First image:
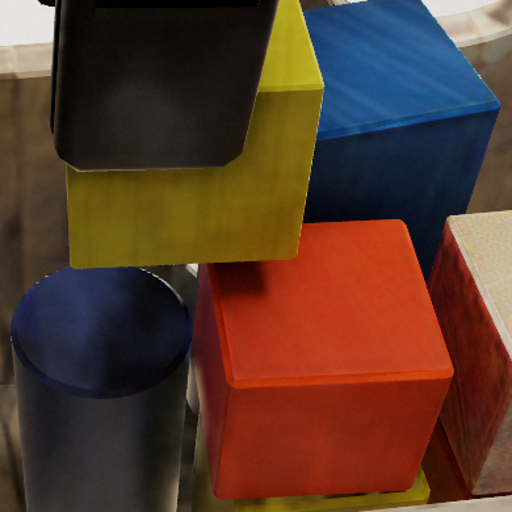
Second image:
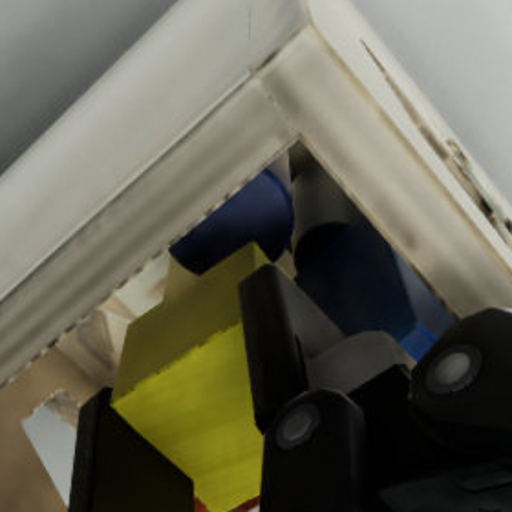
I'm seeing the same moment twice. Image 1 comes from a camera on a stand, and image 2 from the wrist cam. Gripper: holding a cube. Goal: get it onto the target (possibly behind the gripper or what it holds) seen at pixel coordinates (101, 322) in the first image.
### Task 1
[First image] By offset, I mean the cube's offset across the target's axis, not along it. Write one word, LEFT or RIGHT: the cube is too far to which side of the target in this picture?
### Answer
RIGHT

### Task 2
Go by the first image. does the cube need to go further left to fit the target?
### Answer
yes

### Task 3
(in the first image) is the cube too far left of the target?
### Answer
no

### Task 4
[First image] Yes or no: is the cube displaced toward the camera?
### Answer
Yes

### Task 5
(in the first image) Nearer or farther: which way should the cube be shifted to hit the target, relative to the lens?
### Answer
Farther

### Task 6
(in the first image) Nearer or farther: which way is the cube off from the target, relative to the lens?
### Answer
Nearer

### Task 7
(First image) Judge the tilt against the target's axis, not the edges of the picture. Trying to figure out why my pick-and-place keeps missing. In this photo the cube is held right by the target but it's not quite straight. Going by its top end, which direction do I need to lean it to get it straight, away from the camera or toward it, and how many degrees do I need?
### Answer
Toward the camera, 2°

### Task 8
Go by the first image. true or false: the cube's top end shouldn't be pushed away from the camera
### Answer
true
